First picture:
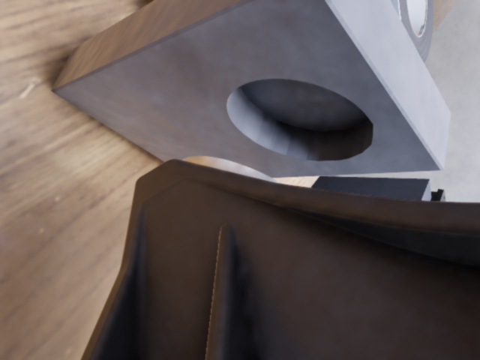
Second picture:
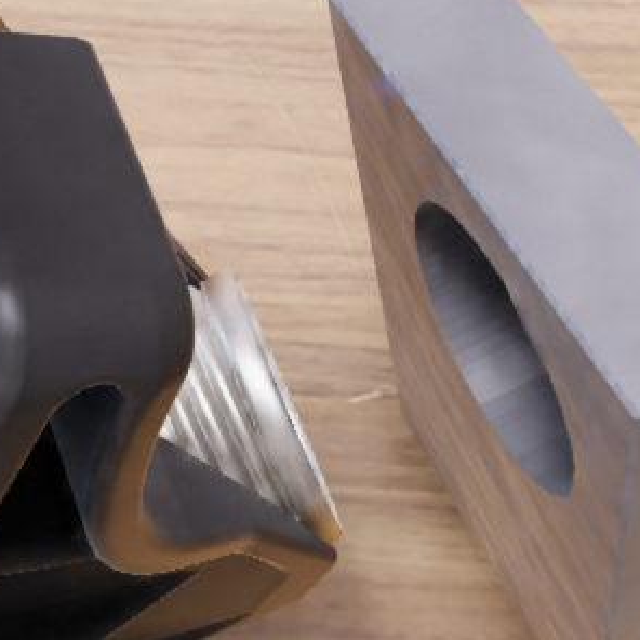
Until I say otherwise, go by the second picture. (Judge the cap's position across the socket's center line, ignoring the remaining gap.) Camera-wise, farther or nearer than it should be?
Farther
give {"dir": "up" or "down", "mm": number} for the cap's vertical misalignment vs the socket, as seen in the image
{"dir": "up", "mm": 5.5}
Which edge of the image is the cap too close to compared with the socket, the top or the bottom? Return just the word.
top
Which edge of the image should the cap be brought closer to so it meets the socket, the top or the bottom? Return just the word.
bottom
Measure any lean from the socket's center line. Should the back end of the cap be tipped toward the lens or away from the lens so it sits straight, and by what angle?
Toward the lens, 6°
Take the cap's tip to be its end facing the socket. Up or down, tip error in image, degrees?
Down 3°
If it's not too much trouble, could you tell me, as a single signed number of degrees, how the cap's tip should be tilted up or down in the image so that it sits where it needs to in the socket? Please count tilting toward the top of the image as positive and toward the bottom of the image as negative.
+3°
